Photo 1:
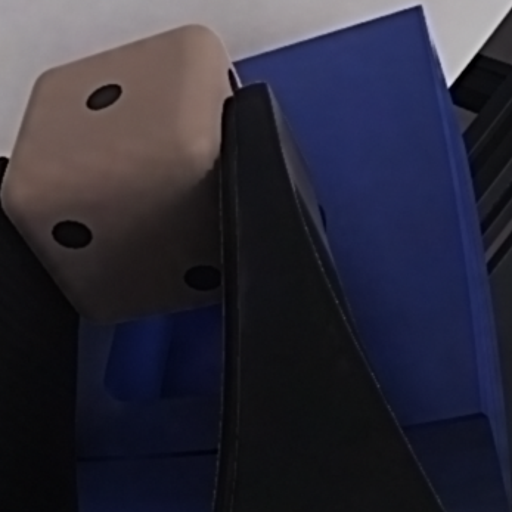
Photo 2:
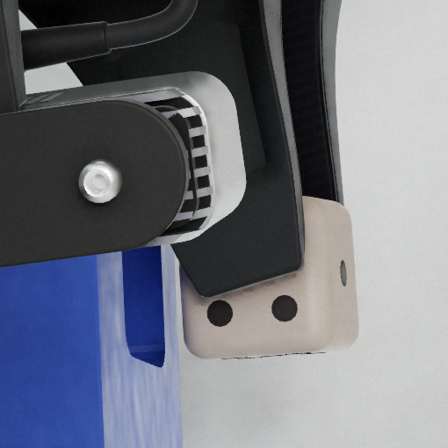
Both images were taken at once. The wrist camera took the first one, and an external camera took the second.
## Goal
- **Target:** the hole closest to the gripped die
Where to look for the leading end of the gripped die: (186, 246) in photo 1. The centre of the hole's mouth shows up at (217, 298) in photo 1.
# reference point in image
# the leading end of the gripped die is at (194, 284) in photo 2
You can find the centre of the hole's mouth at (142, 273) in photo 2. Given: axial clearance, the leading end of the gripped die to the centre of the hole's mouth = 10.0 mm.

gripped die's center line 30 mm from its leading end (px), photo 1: (104, 97)
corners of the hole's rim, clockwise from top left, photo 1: (137, 235), (326, 193), (322, 378), (96, 404)
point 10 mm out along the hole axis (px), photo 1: (191, 259)
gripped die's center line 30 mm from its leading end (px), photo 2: (342, 273)
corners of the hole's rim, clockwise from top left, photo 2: (118, 172), (158, 197), (166, 370), (126, 354)
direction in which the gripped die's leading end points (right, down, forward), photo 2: [-0.97, 0.08, 0.24]
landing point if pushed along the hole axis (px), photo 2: (144, 288)
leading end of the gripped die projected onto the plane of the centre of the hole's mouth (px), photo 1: (211, 285)

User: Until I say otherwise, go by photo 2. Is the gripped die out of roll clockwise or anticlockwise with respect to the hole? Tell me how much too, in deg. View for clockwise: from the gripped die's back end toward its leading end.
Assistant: anticlockwise, 5 deg

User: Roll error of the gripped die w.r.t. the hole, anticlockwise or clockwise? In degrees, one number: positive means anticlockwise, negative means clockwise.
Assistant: +5

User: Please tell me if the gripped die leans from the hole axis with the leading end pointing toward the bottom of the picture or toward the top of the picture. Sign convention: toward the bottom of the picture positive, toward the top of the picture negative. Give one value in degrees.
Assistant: 0

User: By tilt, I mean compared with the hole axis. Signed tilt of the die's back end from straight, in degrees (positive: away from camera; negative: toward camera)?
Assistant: -3°

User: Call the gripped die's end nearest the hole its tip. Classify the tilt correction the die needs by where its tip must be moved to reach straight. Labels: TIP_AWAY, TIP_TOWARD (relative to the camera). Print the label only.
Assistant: TIP_TOWARD

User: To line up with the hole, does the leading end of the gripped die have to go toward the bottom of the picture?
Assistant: no

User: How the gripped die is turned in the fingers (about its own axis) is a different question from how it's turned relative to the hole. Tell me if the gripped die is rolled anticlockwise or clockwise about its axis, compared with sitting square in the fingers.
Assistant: anticlockwise

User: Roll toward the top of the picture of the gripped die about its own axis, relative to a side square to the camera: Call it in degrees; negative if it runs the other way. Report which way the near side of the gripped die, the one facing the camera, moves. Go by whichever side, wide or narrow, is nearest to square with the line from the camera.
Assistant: +2

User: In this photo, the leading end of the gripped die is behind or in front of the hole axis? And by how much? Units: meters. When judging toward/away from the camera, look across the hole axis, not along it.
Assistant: behind, 0.0009 m

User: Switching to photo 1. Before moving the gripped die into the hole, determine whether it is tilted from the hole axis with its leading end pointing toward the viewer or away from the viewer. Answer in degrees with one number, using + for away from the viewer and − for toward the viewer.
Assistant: +2

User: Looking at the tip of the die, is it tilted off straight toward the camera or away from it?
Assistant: Away
